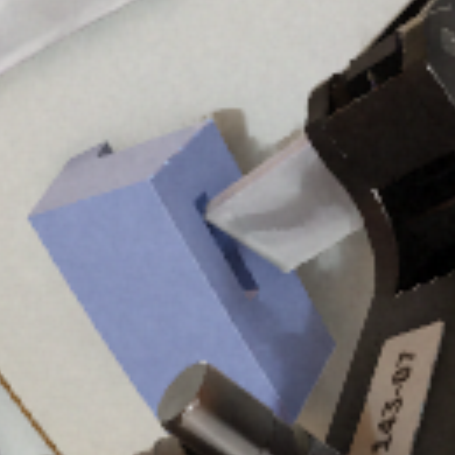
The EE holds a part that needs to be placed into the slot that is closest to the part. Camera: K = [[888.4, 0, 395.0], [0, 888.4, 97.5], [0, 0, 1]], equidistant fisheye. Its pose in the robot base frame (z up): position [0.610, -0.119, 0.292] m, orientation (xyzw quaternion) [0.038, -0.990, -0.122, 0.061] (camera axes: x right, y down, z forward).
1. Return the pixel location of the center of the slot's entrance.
[227, 247]
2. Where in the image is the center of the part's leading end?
[245, 240]
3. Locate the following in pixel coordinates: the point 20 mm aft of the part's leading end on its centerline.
[297, 207]
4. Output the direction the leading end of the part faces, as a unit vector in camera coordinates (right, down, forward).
[-0.75, 0.51, 0.41]
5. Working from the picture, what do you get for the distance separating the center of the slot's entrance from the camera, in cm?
24.1 cm
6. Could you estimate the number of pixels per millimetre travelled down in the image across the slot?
3.7
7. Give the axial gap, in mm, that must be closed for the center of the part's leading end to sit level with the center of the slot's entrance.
3.8 mm
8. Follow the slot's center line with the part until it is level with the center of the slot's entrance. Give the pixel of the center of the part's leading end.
[234, 243]
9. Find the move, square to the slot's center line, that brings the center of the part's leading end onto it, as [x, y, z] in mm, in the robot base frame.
[1.9, -0.2, 3.3]
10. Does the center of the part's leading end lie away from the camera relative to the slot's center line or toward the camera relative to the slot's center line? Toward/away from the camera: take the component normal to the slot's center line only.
away
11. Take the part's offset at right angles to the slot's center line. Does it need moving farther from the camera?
No.
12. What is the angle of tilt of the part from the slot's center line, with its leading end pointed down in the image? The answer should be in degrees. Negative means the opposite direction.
+15
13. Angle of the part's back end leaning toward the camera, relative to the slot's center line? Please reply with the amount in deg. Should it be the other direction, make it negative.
+2
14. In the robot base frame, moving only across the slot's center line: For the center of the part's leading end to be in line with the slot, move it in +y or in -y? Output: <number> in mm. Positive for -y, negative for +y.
+0.2
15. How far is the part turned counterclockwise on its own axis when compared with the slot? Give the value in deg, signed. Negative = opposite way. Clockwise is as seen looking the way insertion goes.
+25
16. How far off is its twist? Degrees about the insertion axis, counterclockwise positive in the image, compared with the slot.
+25
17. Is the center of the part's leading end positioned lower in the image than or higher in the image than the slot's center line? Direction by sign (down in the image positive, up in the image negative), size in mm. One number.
-0.5
